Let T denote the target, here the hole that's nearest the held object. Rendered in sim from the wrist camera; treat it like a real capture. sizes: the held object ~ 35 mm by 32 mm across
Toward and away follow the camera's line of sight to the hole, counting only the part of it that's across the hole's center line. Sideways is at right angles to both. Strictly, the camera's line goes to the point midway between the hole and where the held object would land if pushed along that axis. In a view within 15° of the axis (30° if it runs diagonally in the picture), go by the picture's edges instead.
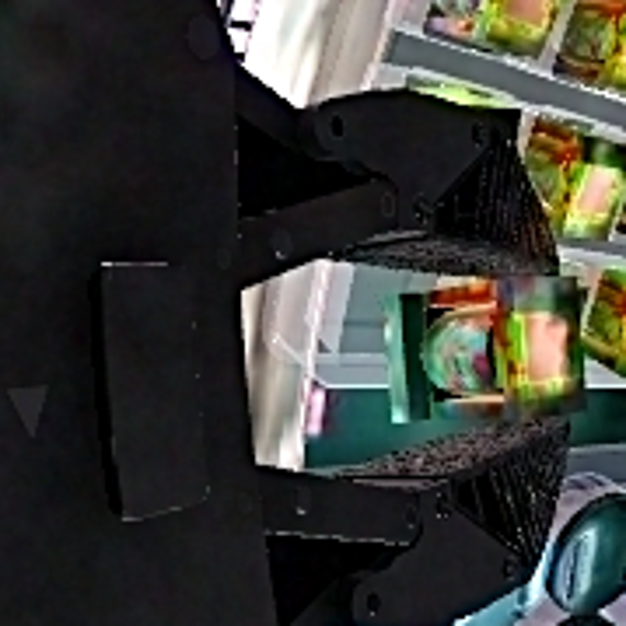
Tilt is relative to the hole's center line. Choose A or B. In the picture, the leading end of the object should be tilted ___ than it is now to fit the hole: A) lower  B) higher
B

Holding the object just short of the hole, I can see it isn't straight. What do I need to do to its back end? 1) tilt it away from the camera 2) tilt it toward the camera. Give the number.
1

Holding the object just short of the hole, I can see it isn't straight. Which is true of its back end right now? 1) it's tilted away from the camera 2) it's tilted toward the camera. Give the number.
2

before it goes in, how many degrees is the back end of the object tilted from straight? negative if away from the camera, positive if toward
+13°

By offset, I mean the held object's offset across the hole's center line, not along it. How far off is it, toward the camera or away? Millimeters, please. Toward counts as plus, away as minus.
+4 mm

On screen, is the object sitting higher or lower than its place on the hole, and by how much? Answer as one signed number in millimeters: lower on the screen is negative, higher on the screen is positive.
-6 mm

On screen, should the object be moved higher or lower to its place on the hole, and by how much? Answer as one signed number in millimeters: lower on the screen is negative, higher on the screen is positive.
+6 mm

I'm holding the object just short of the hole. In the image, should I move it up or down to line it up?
up

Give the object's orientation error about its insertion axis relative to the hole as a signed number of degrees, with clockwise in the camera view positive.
-6°

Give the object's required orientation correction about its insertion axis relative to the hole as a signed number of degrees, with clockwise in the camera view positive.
6°

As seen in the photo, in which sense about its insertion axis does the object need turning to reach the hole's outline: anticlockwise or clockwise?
clockwise
